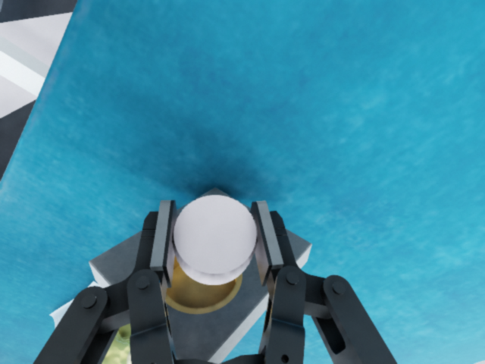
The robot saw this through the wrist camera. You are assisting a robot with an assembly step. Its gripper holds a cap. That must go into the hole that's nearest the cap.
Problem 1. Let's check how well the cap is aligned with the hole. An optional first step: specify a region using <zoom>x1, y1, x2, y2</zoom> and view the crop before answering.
<zoom>100, 134, 330, 364</zoom>
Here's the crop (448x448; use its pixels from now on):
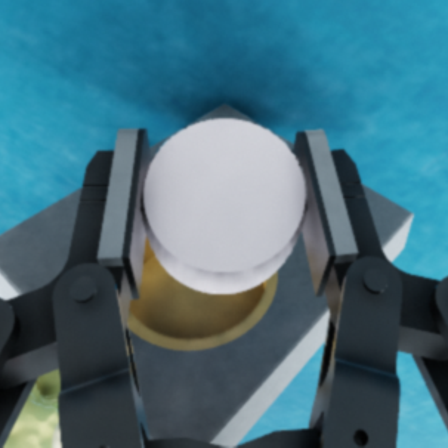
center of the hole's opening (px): (195, 272)
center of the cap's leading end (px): (223, 216)
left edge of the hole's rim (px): (122, 276)
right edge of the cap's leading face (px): (297, 214)
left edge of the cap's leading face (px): (147, 219)
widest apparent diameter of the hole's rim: 146 px
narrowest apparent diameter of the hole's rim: 120 px
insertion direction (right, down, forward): [-0.06, 0.82, 0.57]
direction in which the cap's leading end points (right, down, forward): [-0.11, 0.51, 0.86]
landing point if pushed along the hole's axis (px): (222, 302)
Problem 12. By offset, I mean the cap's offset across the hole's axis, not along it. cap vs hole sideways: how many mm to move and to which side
8.5 mm, left
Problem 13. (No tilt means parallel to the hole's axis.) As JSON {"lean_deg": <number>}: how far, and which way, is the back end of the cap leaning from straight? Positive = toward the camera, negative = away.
{"lean_deg": 25}
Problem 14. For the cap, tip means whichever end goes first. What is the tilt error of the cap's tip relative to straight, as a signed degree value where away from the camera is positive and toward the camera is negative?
+25°
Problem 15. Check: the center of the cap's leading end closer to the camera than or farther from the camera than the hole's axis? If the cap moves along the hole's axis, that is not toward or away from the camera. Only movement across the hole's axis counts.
closer
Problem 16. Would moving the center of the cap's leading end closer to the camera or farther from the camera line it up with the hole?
farther
